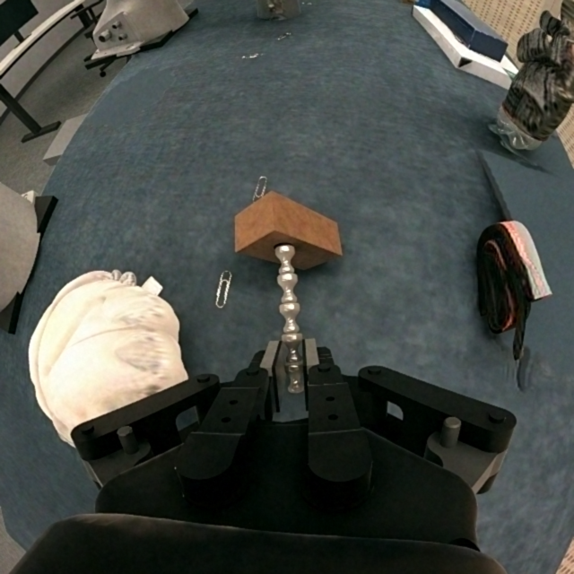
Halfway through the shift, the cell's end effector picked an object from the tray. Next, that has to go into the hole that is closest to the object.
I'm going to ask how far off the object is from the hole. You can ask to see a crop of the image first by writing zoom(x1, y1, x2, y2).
zoom(230, 220, 330, 320)
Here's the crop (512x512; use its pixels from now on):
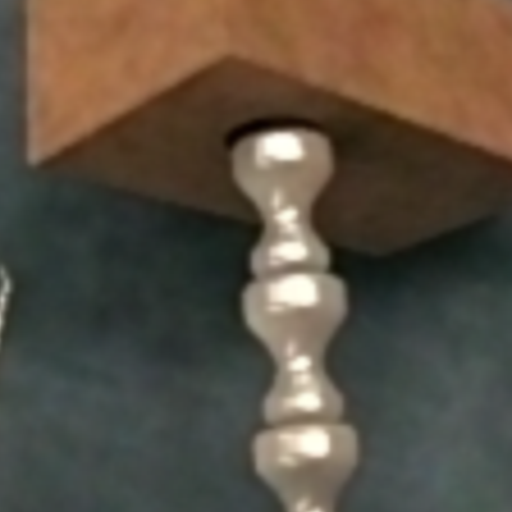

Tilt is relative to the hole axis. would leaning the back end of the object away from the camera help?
no

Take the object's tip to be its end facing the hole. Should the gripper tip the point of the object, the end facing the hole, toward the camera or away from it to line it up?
Away from it

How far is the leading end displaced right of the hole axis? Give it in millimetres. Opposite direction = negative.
1

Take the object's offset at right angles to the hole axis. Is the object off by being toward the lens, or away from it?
Toward the lens, 4 mm.

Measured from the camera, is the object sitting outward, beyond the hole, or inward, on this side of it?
Inward

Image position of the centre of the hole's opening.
[274, 137]

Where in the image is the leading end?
[280, 142]

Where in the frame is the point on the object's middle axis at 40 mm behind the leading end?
[309, 504]

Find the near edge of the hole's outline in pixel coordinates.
[272, 116]

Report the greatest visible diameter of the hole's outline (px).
102 px

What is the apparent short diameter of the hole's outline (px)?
41 px

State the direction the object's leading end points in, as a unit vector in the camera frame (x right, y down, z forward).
[-0.08, -0.98, 0.18]

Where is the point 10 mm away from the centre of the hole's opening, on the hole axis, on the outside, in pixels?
[281, 219]

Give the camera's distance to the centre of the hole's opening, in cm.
16.5 cm

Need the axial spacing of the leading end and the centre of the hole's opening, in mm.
2 mm
